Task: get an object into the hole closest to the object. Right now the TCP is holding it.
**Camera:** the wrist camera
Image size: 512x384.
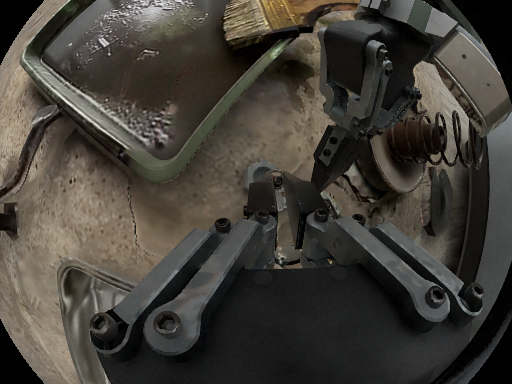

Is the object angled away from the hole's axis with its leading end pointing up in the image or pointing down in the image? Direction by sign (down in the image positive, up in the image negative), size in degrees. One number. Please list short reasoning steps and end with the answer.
Leading end at [275, 178]
10 mm back along its center line: [277, 183]
If it were straight, that would be at [280, 178]
The difference has a component of 4.5 px down in the image
At about 1.51 px/mm, that's 4.5 / 1.51 = 3.0 mm
Its tail end leans asin(3.0 / 10) = 17° that way, so its leading end points up in the image
Answer: -17
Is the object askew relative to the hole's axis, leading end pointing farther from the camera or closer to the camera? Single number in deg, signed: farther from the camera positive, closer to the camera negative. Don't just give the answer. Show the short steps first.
Leading end at [275, 178]
10 mm back along its center line: [277, 183]
If it were straight, that would be at [280, 178]
The difference has a component of 3.0 px closer to the camera
At about 1.41 px/mm, that's 3.0 / 1.41 = 2.1 mm
Its tail end leans asin(2.1 / 10) = 12° that way, so its leading end points farther from the camera
Answer: 12
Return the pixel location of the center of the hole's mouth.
[263, 177]
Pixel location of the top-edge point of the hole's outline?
[262, 166]
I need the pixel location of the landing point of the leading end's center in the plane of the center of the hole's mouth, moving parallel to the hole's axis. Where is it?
[265, 180]
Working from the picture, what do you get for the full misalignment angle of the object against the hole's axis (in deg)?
22°
